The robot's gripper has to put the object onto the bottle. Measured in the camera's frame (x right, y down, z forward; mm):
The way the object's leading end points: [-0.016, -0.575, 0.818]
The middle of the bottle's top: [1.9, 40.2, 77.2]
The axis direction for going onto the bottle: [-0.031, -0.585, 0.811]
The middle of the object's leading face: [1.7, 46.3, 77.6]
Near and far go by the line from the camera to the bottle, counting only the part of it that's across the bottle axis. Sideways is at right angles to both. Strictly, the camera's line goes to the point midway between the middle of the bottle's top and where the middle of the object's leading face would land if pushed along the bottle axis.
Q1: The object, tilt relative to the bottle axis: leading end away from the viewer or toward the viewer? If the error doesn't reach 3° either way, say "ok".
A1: ok
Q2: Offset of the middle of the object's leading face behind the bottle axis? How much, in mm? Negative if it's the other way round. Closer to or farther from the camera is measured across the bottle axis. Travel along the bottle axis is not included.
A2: 5.2
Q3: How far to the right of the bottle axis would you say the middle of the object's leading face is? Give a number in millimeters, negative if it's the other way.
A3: -0.5
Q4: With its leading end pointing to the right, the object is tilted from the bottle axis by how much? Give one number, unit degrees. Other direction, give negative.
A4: 1
